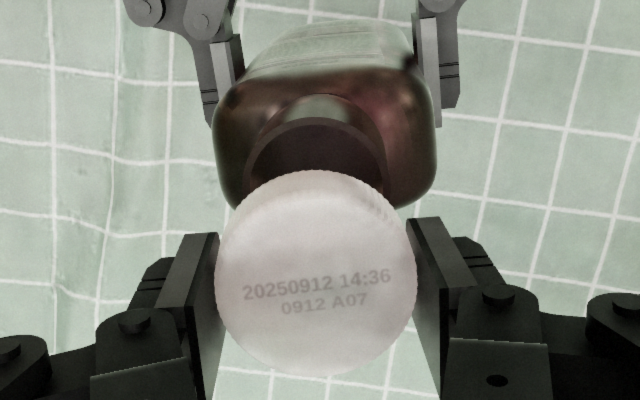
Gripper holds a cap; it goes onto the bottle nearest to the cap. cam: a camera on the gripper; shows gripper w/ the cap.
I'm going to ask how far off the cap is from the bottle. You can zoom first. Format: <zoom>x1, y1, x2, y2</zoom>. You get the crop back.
<zoom>170, 70, 500, 400</zoom>
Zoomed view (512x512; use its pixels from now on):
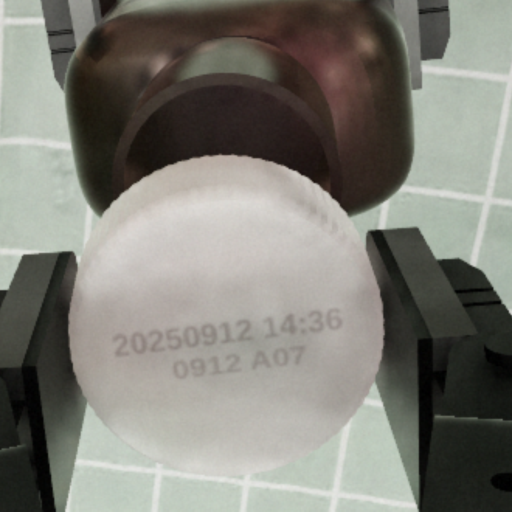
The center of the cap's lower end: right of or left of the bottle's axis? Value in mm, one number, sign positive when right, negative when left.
2
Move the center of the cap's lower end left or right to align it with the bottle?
left
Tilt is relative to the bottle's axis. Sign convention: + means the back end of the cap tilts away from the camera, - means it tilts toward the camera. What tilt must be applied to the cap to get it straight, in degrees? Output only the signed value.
+2
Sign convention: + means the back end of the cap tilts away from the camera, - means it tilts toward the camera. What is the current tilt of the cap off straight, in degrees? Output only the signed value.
-2
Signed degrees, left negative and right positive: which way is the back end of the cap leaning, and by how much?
+5°
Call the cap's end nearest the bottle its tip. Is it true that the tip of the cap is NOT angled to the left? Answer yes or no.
no
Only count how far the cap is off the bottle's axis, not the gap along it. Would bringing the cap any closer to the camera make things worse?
No
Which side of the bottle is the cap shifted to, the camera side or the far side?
The far side, 11 mm.
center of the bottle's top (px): (226, 185)
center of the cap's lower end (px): (224, 295)
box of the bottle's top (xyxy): [111, 73, 341, 290]
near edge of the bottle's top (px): (244, 73)
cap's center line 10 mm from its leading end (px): (226, 325)
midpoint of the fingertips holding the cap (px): (226, 320)
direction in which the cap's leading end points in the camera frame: [-0.03, -0.32, 0.95]
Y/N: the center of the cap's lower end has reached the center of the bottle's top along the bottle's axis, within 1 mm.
no
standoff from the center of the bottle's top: 14 mm
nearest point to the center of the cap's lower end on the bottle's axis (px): (220, 220)
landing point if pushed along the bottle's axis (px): (230, 255)
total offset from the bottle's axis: 11 mm
